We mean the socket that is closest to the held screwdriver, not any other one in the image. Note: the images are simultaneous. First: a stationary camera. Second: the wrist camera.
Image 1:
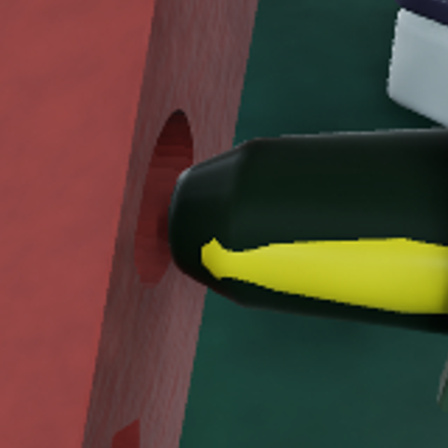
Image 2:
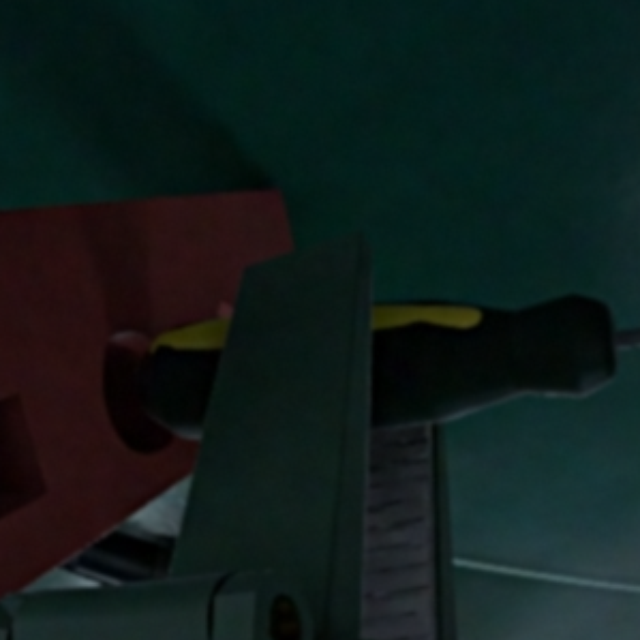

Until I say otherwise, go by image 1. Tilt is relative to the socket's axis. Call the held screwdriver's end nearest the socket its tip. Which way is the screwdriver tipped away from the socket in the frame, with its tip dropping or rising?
dropping
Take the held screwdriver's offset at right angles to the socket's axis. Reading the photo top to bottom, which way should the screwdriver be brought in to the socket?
Toward the top
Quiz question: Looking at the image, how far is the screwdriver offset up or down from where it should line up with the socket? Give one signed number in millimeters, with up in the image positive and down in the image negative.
-2.5 mm
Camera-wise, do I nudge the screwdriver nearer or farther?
nearer
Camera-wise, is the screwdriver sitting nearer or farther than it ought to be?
farther
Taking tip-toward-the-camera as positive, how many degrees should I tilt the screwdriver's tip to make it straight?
4 degrees
